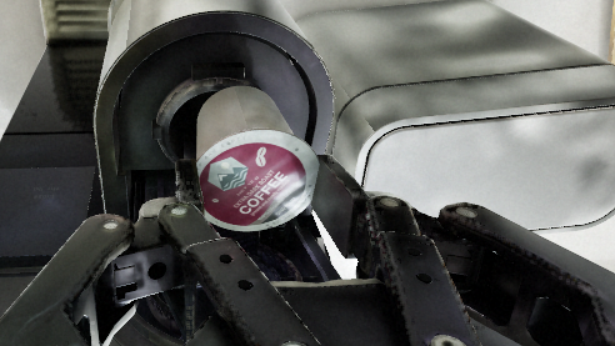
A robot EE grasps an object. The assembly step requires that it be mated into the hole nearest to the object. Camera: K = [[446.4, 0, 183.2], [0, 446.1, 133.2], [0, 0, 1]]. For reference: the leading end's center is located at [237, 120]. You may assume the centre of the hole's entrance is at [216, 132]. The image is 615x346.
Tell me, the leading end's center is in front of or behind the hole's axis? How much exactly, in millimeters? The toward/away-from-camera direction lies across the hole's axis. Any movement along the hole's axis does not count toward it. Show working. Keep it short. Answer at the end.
Leading end at [237, 120], hole at [216, 132]
Gap along the axis ≈ 7.2 mm
Pushed straight in, it lands at [235, 112]
Its miss has a component of 15.1 px toward the viewer
Scale that way ≈ 1.74 px/mm
Offset = 15.1 / 1.74 = 8.7 mm
So: 8.7 mm in front
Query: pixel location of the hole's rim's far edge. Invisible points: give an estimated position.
[225, 168]
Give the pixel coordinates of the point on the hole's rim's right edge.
[263, 121]
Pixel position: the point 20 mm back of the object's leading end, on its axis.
[244, 146]
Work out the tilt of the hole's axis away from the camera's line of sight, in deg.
35
